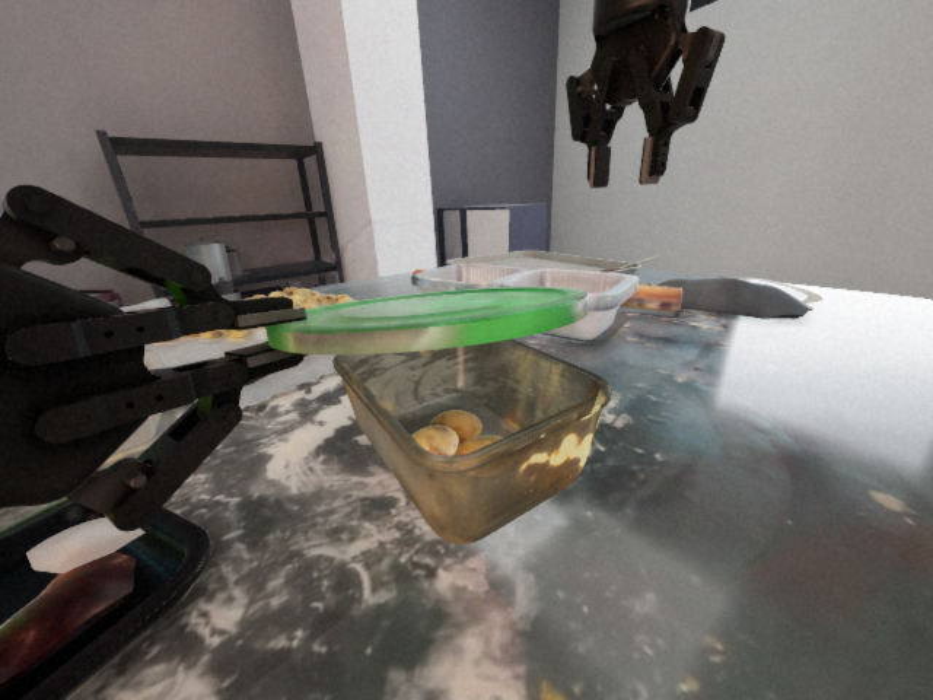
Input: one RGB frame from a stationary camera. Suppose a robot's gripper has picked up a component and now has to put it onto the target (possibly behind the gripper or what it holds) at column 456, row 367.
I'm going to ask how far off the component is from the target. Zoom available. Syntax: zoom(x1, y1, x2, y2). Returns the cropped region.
zoom(170, 90, 730, 650)
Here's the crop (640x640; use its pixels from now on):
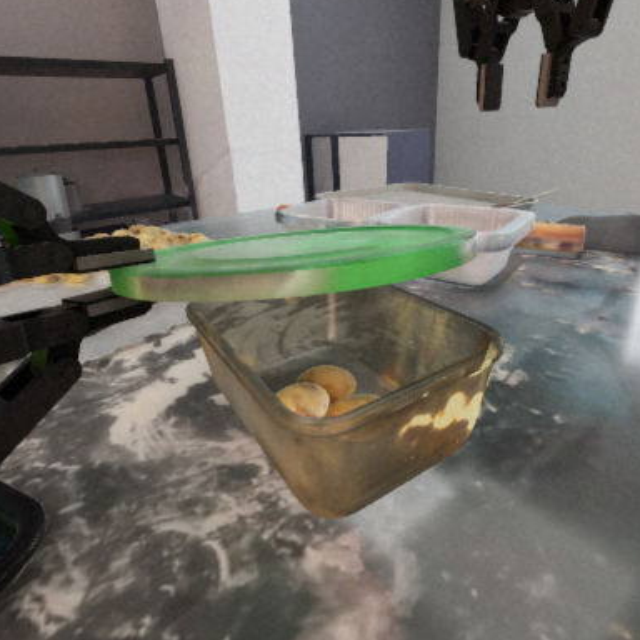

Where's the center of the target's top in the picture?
(326, 316)

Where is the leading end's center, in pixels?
(300, 260)

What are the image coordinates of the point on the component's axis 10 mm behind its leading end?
(298, 242)

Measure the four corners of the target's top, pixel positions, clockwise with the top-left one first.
(176, 299), (337, 261), (526, 339), (300, 447)

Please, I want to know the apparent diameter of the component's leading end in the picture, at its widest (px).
366 px

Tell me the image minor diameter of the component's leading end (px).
52 px

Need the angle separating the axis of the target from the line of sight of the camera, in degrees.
65 deg

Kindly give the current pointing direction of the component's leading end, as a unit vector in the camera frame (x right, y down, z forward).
[0.08, 0.97, 0.22]

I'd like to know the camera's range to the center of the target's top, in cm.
25.8 cm

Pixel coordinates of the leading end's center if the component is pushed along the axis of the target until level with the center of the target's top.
(304, 315)

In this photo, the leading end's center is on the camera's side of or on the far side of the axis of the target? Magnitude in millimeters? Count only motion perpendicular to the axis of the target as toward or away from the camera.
Unclear from this view: probably between 2 mm to the camera's side and 9 mm to the far side. I'd look again from closer, or from another side.

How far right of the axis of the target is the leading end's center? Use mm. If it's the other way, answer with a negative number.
-13

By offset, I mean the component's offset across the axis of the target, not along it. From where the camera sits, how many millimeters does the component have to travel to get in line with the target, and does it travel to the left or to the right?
13 mm, to the right

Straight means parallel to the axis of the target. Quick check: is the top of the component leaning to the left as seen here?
Yes.

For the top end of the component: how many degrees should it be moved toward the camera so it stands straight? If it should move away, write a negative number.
+9°
